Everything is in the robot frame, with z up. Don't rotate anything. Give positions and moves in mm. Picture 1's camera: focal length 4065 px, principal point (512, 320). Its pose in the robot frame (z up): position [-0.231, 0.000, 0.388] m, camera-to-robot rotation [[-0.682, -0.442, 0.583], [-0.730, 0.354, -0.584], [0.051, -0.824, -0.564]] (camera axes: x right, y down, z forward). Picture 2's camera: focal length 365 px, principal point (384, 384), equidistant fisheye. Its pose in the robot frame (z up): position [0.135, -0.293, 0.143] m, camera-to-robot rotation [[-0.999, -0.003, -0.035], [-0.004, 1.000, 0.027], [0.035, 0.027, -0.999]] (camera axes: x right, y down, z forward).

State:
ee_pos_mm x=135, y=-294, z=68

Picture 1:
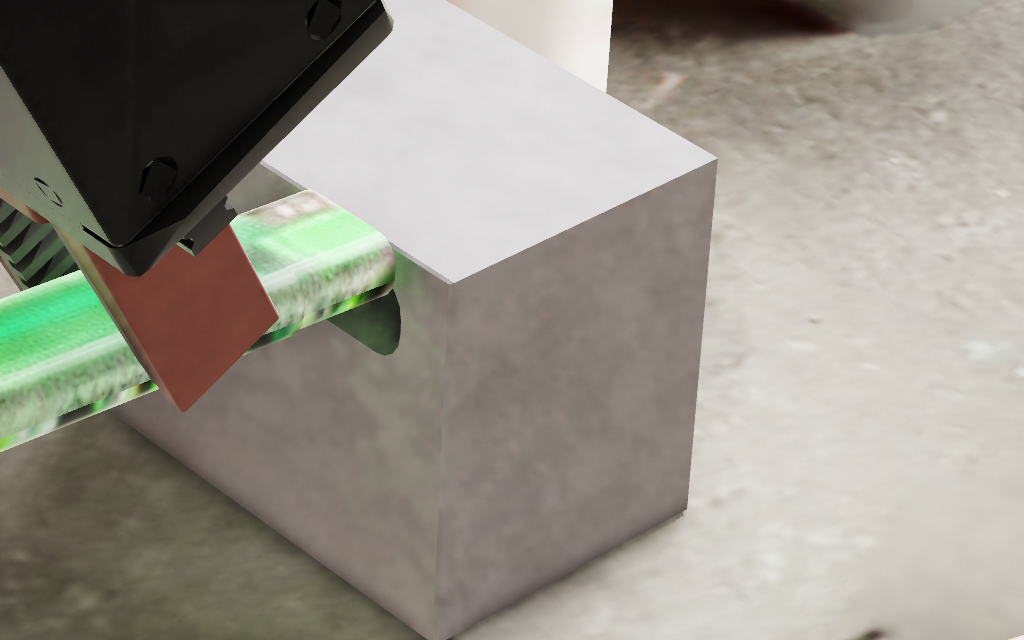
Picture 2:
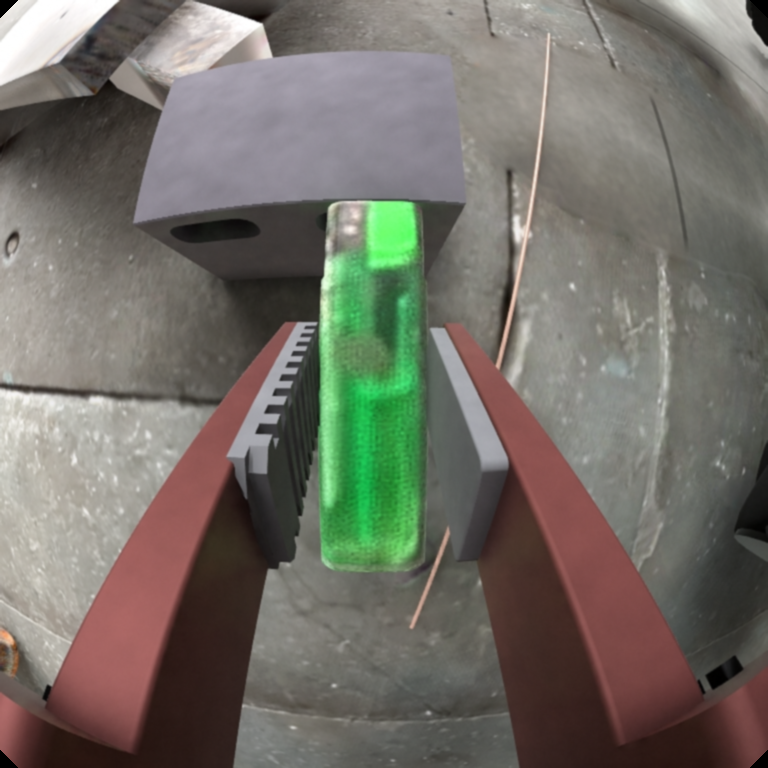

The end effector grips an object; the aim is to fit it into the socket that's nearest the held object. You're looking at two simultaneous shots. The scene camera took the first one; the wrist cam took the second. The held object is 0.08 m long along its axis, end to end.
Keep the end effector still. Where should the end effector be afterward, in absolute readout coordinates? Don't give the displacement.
x=135, y=-294, z=68
